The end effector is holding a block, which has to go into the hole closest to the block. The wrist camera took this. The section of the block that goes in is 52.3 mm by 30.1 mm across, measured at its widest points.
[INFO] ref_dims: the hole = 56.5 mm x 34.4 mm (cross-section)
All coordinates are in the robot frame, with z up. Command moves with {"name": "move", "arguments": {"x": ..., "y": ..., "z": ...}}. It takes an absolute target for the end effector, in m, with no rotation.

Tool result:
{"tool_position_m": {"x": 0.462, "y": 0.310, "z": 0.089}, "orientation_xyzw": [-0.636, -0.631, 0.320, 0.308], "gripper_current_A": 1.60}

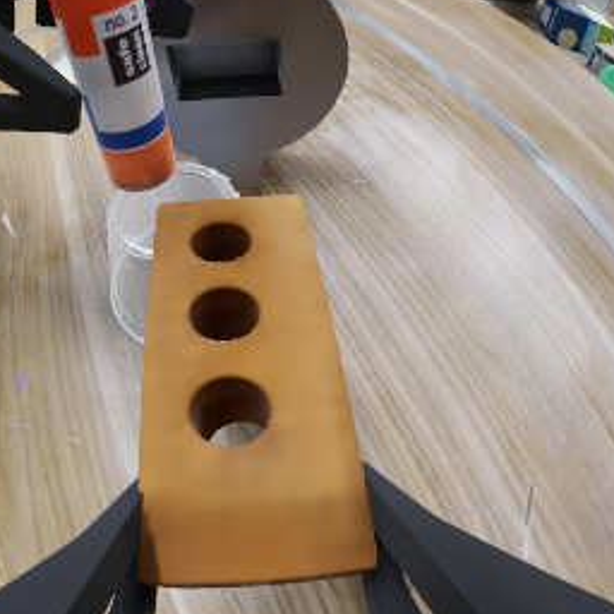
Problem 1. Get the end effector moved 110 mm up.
{"name": "move", "arguments": {"x": 0.462, "y": 0.310, "z": 0.199}}
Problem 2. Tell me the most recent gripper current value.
1.60 A
